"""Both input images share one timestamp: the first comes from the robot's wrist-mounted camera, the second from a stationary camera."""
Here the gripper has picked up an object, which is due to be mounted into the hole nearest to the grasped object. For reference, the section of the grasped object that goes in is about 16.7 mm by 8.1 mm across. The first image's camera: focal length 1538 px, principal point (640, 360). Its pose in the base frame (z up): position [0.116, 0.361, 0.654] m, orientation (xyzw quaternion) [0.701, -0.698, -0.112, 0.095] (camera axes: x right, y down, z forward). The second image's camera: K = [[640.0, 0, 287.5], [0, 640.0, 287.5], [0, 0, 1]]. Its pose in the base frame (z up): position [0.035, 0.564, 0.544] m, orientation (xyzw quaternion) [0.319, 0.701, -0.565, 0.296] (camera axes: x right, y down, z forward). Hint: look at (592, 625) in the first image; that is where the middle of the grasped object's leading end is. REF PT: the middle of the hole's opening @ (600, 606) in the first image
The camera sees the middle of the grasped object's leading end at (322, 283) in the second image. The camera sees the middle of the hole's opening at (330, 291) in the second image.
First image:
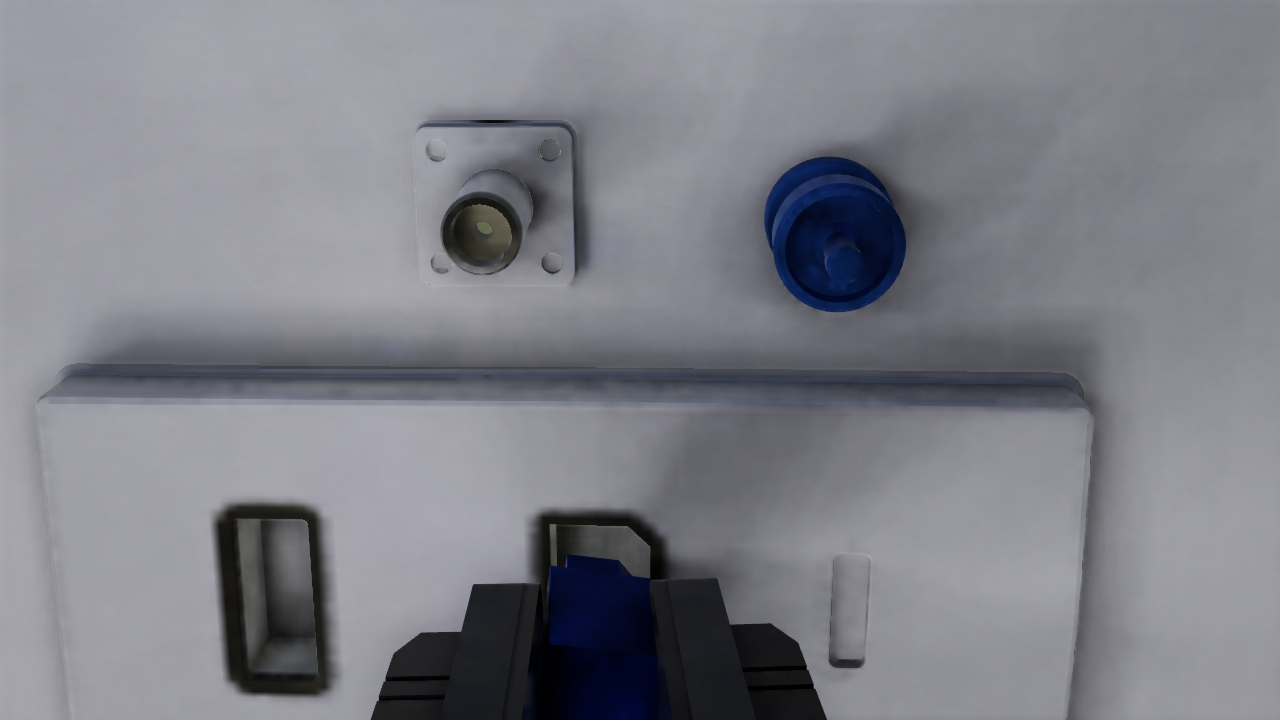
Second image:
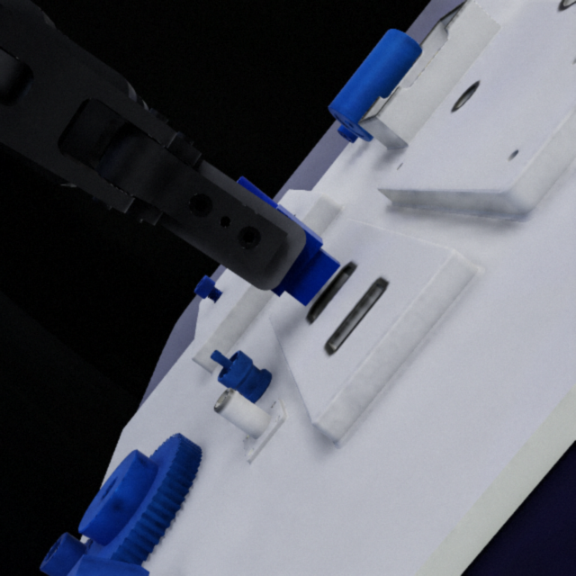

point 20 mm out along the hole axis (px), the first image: (590, 694)
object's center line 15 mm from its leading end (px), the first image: (594, 693)
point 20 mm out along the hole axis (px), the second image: (280, 252)
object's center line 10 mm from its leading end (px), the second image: (297, 263)
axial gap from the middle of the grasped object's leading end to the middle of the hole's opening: 3.7 mm
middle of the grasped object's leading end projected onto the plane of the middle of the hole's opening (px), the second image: (331, 290)
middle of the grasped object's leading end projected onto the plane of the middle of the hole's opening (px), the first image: (593, 610)
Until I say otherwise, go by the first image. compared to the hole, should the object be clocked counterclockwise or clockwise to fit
counterclockwise
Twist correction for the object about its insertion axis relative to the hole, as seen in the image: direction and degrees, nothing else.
counterclockwise 8°
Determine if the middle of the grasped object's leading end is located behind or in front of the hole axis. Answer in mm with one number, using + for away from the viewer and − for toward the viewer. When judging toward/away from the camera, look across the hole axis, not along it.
0.6
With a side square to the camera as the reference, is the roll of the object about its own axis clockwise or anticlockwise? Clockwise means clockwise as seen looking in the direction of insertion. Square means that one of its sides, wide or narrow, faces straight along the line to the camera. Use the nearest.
clockwise
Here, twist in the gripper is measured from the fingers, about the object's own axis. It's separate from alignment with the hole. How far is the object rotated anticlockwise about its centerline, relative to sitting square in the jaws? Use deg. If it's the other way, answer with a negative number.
-9
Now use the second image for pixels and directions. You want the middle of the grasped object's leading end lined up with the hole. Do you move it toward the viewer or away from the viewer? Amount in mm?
away, 0.7 mm
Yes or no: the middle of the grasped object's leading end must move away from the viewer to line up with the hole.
yes
